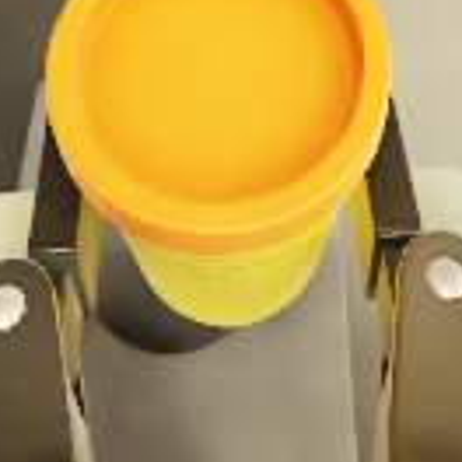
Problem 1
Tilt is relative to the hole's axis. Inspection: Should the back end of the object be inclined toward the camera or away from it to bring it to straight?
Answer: The back end should be inclined 5° toward the camera.
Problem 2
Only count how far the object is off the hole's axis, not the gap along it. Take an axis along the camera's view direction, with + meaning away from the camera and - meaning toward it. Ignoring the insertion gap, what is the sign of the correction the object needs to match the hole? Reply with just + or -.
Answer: +
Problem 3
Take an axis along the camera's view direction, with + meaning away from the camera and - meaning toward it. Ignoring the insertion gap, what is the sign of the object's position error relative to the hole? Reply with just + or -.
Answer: -
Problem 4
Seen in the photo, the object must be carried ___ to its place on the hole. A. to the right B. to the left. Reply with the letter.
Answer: B
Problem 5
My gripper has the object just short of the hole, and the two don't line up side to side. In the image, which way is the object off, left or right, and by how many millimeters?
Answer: Right, 10.8 mm
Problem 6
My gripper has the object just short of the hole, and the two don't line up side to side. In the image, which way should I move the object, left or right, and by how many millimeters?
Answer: Left, 10.8 mm
